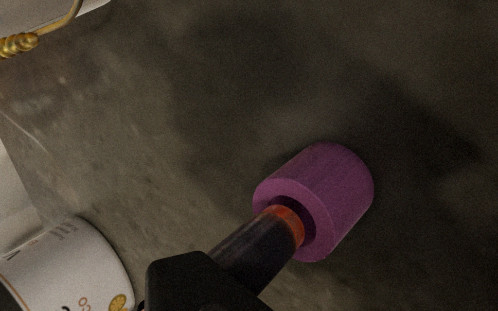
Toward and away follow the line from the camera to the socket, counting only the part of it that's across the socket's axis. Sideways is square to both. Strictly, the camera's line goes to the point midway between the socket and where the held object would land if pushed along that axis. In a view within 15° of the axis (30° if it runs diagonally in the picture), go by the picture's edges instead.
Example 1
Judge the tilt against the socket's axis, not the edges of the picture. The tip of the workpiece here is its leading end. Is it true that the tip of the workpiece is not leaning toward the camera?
Yes
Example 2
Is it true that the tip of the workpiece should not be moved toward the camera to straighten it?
No
